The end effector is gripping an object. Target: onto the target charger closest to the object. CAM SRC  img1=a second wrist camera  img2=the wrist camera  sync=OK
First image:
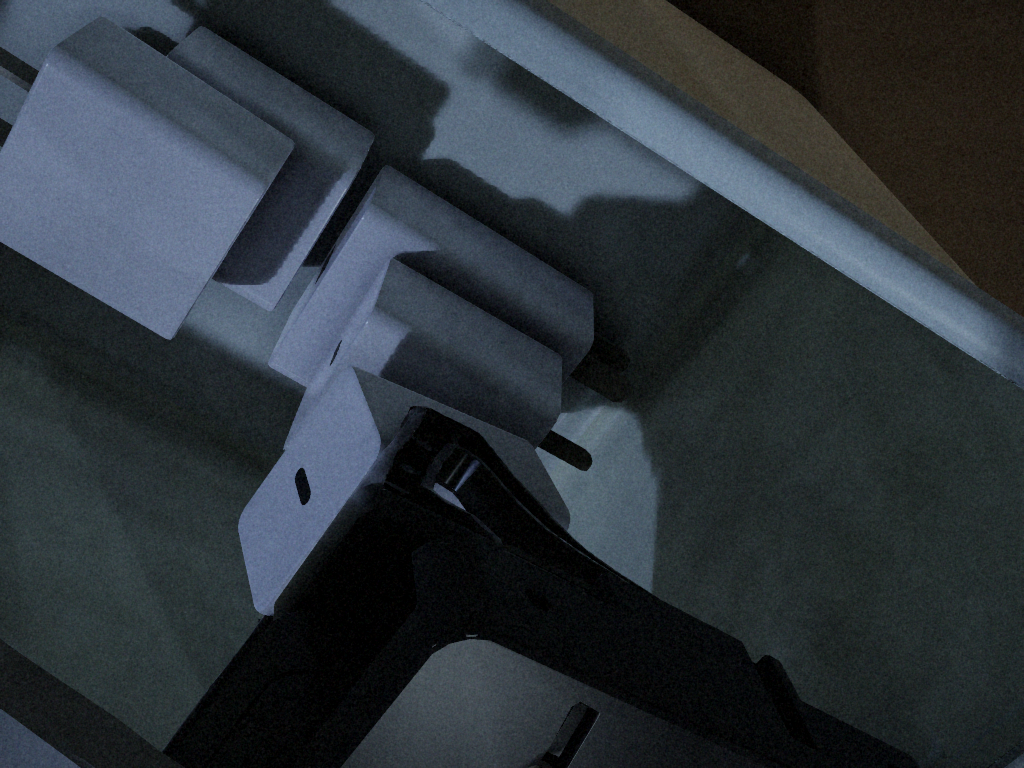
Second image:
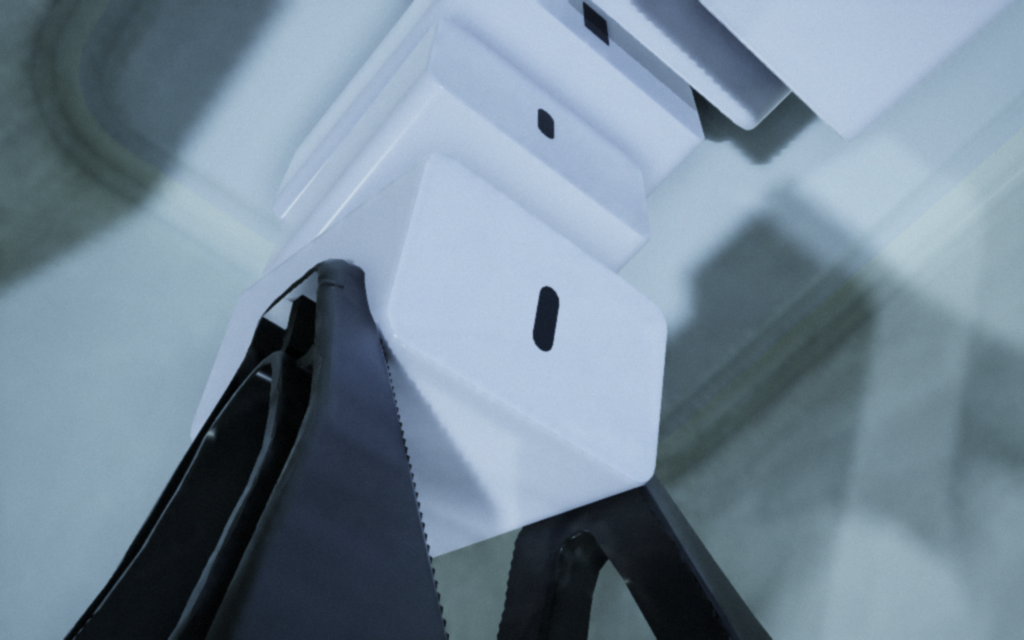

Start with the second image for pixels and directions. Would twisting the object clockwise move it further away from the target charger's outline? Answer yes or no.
Yes
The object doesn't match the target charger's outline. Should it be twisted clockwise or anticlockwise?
anticlockwise
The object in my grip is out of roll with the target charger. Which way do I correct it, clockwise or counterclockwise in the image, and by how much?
Counterclockwise, by 5°.
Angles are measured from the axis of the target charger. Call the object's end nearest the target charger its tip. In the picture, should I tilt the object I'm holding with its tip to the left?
Yes
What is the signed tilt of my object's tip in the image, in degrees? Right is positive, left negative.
4°
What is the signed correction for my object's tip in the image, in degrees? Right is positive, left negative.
-4°
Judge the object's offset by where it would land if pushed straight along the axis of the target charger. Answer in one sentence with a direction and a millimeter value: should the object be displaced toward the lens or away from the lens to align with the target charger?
It should be displaced 4 mm away from the lens.
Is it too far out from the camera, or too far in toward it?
Too far in toward the camera, 4 mm.
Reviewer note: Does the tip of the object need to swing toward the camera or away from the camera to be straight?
The tip needs to swing 22° away from the camera.
